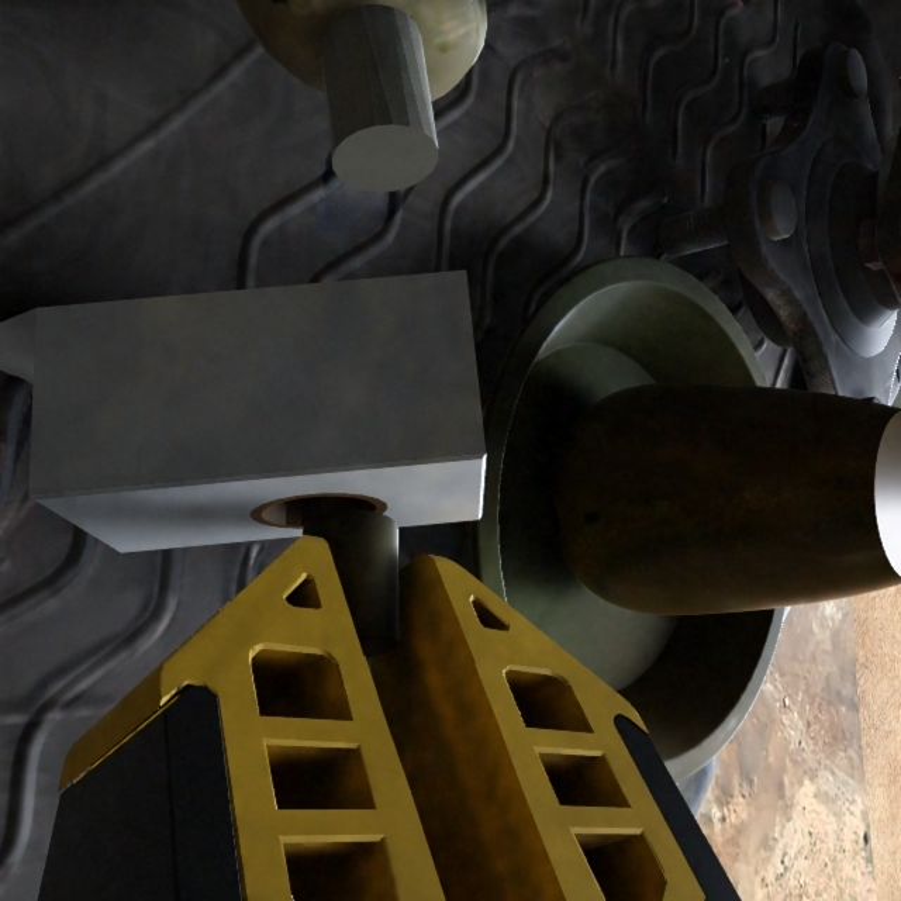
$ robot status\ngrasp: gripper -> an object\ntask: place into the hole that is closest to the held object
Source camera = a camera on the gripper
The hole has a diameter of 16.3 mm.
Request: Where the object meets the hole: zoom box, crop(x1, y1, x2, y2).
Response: crop(220, 420, 520, 720)
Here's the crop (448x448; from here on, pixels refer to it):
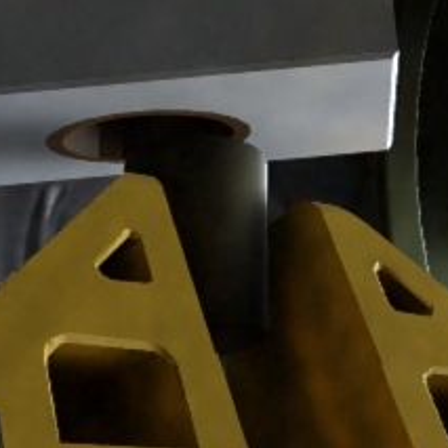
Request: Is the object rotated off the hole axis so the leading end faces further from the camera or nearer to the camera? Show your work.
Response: If it were straight, the object would be seen about 76° from end-on
It's seen about 68° from end-on
Its rear end leans 76 - 68 = 8° nearer to the camera, so its leading end points further from the camera
Final answer: further
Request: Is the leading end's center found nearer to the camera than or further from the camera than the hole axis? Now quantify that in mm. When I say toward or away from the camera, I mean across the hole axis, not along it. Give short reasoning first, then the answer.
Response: Leading end at [195, 160], hole at [149, 138]
Gap along the axis ≈ 1.8 mm
Pushed straight in, it lands at [194, 142]
Its miss has a component of 7.5 px further from the camera
Scale that way ≈ 2.61 px/mm
Offset = 7.5 / 2.61 = 2.9 mm
Final answer: further, 2.9 mm
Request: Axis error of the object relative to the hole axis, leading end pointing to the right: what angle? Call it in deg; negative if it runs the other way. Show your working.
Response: Leading end at [195, 160]
10 mm back along its center line: [198, 259]
If it were straight, that would be at [201, 262]
The difference has a component of 3.2 px to the left
At about 10.58 px/mm, that's 3.2 / 10.58 = 0.3 mm
Its rear end leans asin(0.3 / 10) = 2° that way, so its leading end points to the right
Final answer: 2
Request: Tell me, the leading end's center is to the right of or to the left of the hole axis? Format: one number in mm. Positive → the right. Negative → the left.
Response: 4.3
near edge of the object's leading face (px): [195, 133]
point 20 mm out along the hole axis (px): [160, 349]
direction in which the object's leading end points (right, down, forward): [-0.07, -0.90, 0.44]
